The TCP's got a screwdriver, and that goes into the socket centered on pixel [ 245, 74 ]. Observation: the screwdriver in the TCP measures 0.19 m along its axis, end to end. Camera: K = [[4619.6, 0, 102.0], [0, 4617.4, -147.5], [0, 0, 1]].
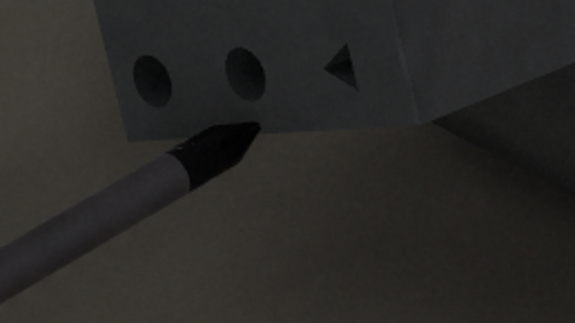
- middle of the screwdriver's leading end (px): (258, 125)
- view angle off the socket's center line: 49°
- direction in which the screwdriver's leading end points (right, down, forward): [0.75, -0.39, 0.53]
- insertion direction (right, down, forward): [0.73, -0.24, 0.64]
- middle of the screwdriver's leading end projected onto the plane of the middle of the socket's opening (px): (270, 120)
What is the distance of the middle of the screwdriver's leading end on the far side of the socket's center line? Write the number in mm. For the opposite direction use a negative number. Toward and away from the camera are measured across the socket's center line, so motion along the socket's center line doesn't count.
-1
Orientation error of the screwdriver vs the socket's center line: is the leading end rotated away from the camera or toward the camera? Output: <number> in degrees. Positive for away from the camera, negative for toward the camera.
-8
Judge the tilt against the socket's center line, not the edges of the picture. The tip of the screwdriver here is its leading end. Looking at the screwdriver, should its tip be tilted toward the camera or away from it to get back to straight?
away
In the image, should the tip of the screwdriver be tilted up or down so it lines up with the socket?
down
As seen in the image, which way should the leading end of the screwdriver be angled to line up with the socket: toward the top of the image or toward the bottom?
bottom
